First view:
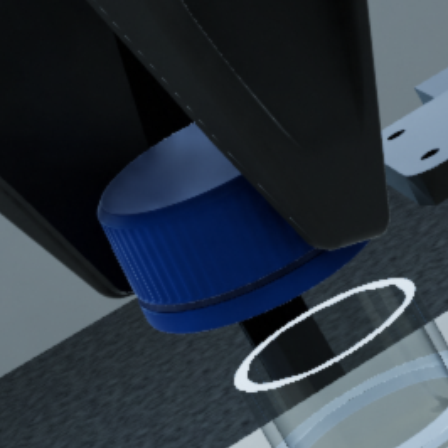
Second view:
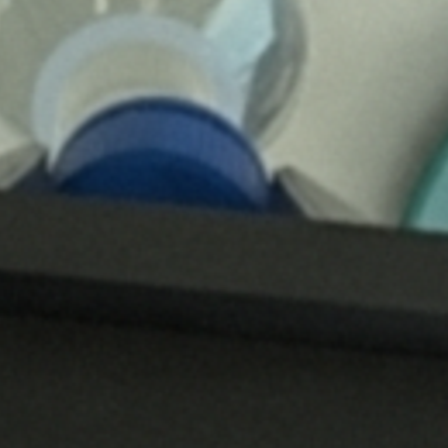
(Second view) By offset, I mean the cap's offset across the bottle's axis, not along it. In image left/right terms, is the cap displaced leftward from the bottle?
No
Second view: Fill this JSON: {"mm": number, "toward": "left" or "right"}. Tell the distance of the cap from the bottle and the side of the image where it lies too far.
{"mm": 2.8, "toward": "right"}
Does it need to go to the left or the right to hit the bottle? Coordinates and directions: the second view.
left
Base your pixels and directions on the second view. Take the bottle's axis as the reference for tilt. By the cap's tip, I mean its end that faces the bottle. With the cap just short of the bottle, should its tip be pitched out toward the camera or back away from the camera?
Out toward the camera
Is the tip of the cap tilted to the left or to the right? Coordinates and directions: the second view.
The tip is tilted to the right.
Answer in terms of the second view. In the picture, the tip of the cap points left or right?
right
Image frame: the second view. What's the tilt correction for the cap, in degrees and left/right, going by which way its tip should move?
6° left
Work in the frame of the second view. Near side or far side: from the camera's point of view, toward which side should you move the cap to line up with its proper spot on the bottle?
Near side
